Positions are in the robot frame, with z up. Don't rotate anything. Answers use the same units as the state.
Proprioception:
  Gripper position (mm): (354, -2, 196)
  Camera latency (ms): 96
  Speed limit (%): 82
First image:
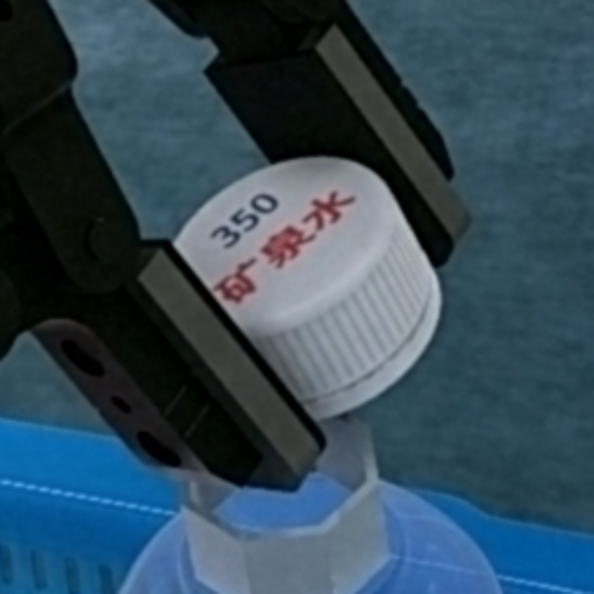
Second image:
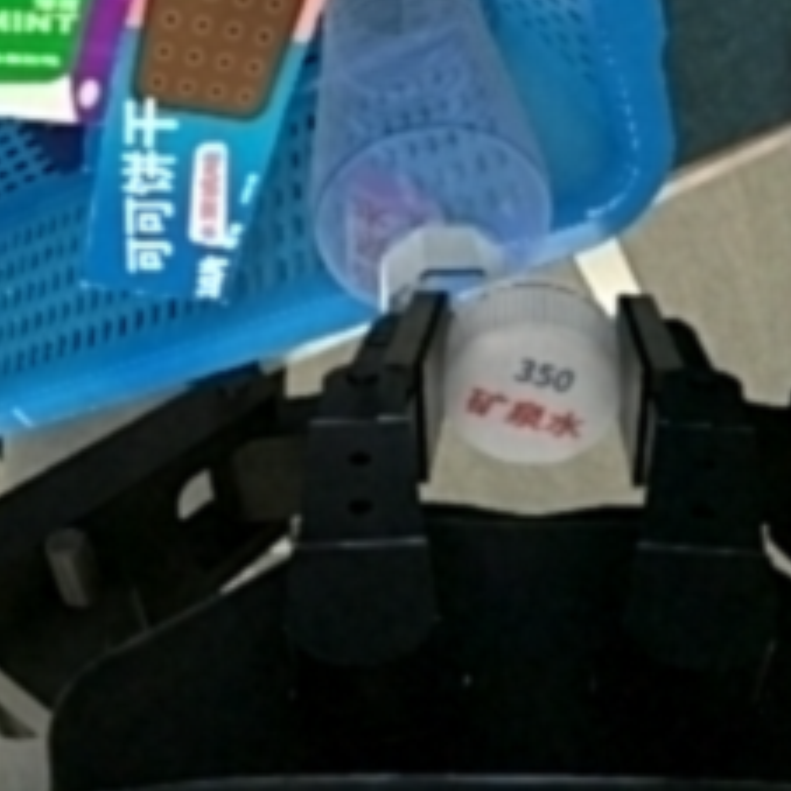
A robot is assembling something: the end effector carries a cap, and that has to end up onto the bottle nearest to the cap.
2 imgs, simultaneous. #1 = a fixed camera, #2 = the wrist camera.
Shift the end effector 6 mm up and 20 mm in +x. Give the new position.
(374, -2, 202)
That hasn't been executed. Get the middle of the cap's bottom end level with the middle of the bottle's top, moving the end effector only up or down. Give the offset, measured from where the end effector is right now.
(0, 0, -11)
